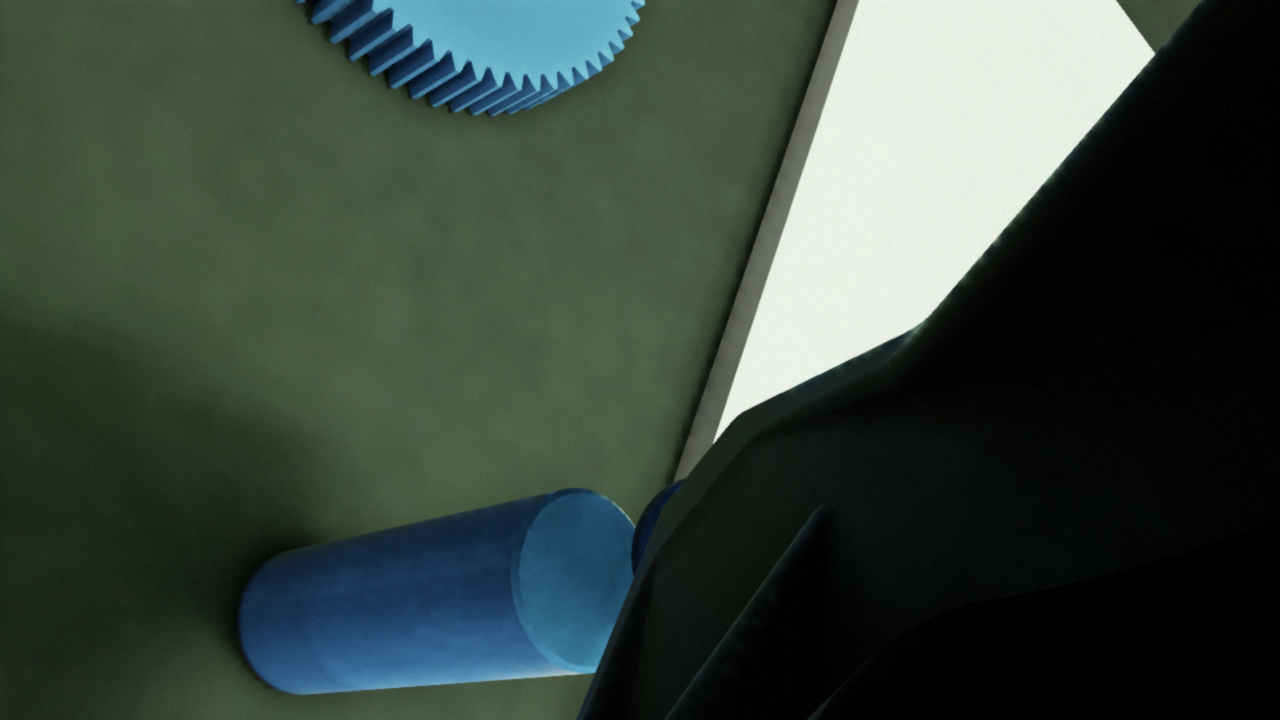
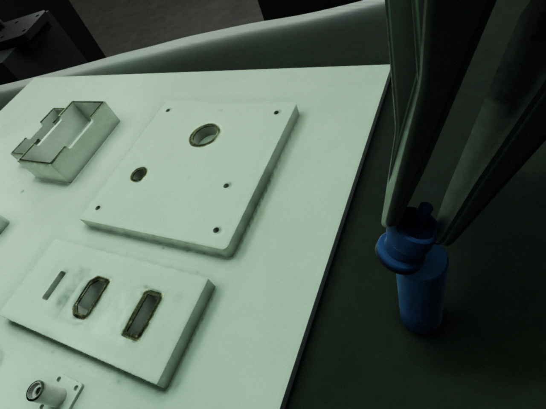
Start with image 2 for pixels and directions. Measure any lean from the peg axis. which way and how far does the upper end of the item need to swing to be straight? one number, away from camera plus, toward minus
-9°
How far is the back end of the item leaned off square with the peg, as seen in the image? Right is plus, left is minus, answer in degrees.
21°
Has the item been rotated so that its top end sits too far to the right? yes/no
yes
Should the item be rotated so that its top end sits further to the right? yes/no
no
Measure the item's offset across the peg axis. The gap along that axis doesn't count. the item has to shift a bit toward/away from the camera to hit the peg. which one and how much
away, 3.1 mm
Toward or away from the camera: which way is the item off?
Toward the camera
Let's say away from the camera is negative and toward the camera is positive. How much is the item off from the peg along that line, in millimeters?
+3.1 mm
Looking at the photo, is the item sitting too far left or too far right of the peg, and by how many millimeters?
Too far left, 6.5 mm
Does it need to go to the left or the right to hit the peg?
right
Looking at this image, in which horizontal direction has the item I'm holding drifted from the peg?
To the left.
